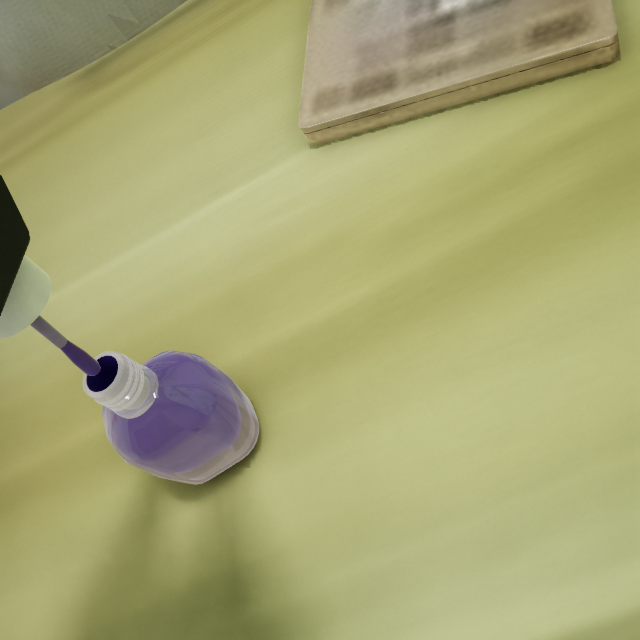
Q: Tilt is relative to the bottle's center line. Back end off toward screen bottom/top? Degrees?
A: Toward screen top, 7.8°
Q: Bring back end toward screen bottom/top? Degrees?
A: Toward screen bottom, 7.8°
